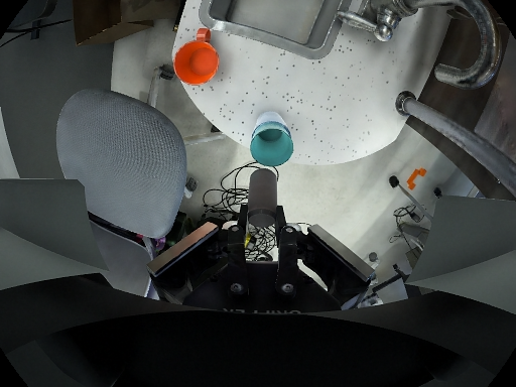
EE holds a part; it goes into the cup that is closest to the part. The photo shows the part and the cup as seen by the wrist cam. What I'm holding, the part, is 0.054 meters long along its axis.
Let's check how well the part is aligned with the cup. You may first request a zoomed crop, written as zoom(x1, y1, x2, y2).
zoom(190, 110, 350, 270)
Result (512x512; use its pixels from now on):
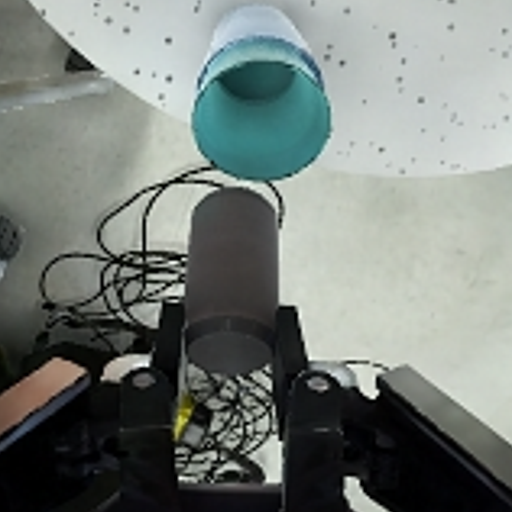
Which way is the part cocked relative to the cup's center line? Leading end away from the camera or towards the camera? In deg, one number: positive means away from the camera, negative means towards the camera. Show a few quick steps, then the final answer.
Leading end at (234, 212)
50 mm back along its center line: (229, 343)
If it were straight, that would be at (235, 316)
The difference has a component of 29.9 px away from the camera
At about 2.68 px/mm, that's 29.9 / 2.68 = 11.2 mm
Its back end leans asin(11.2 / 50) = 13° that way, so its leading end points towards the camera
Answer: -13
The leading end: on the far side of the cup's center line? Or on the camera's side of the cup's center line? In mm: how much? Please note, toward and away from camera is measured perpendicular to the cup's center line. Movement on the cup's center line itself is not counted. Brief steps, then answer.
Leading end at (234, 212), cup at (261, 124)
Gap along the axis ≈ 27.1 mm
Pushed straight in, it lands at (234, 171)
Its miss has a component of 45.7 px away from the camera
Scale that way ≈ 2.51 px/mm
Offset = 45.7 / 2.51 = 18.2 mm
Answer: 18.2 mm to the far side
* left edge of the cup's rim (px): (195, 127)
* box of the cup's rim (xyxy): [195, 62, 327, 179]
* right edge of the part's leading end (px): (273, 211)
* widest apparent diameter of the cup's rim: 132 px
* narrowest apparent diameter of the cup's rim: 116 px
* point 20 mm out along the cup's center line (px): (264, 151)
